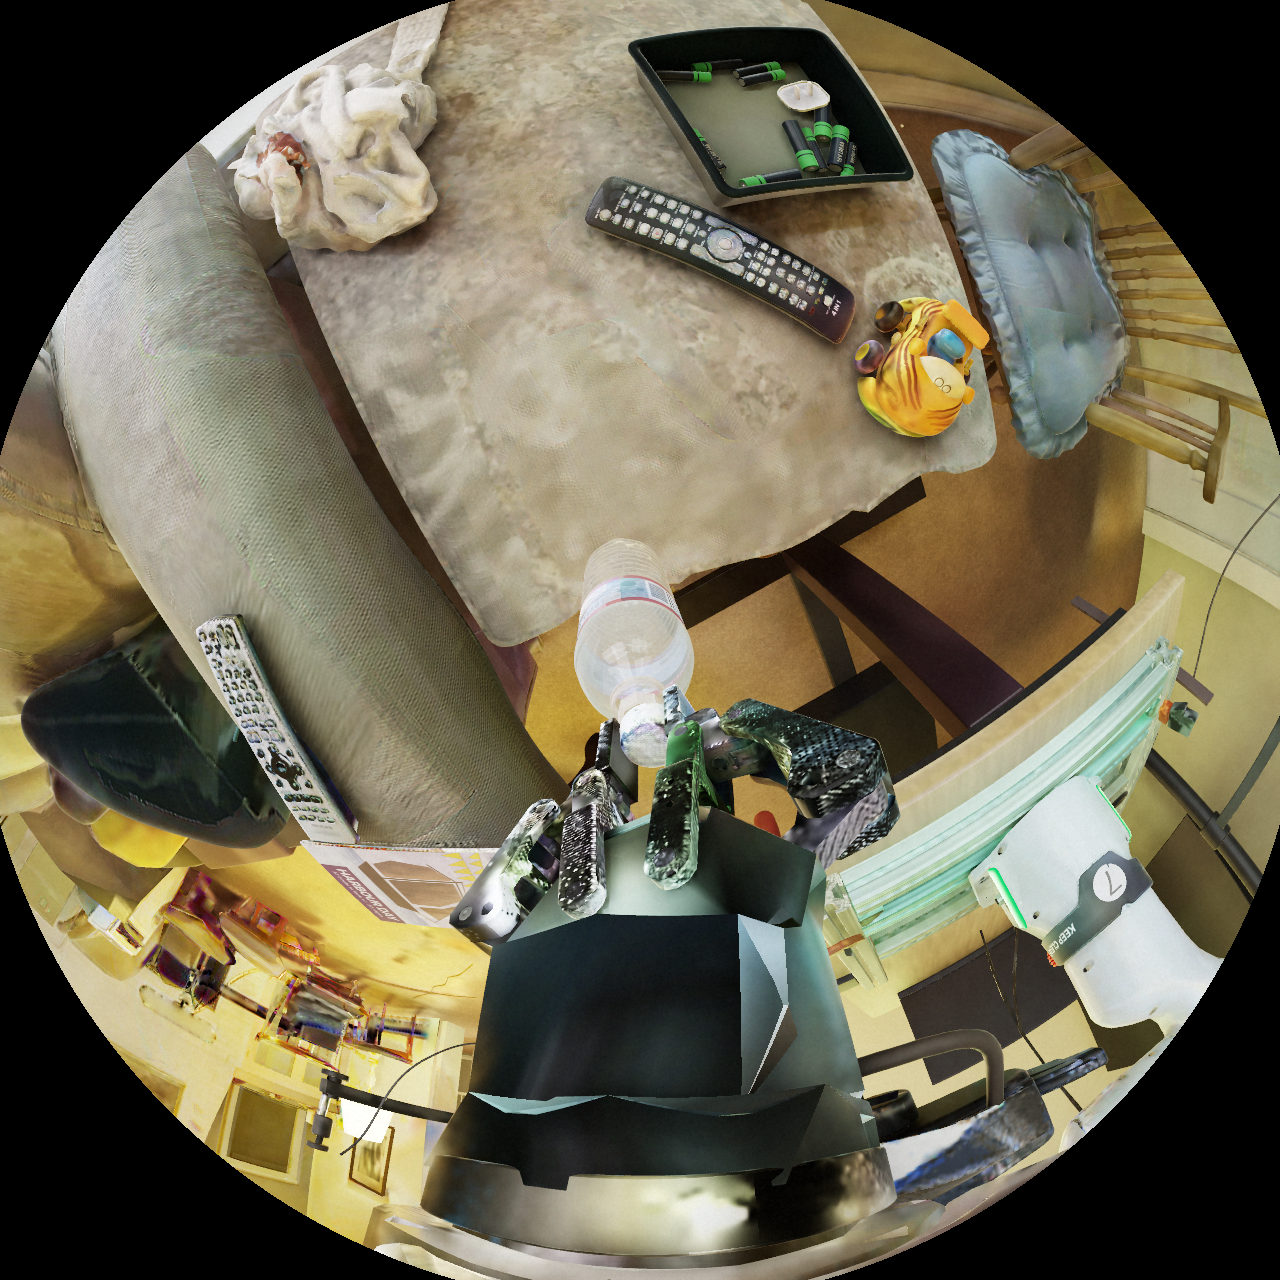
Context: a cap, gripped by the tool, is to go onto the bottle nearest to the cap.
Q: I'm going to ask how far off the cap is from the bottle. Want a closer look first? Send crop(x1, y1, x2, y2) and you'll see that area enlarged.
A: crop(580, 650, 690, 760)
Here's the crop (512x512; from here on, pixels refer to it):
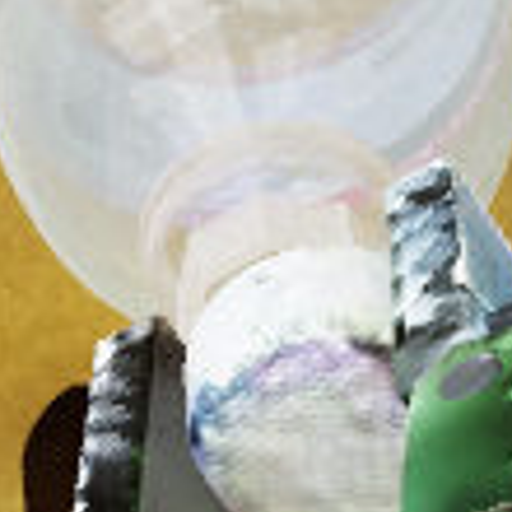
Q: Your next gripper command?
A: Tilt the cap's back end 2° to the right and 6° away from the viewer, pivoting on its leading end. Shift the cap 3.6 mm to the left and 3.8 mm away from the viewer. Then push it straight on.
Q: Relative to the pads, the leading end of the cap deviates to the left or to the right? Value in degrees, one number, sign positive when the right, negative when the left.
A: 0
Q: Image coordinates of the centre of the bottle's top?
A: (288, 326)
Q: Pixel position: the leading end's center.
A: (333, 369)
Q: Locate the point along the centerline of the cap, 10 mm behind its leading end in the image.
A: (338, 433)
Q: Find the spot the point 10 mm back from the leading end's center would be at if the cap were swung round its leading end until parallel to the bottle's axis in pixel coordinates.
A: (344, 442)
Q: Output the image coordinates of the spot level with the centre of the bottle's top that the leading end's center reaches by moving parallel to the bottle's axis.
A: (321, 290)
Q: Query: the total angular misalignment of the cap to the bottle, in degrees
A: 6°
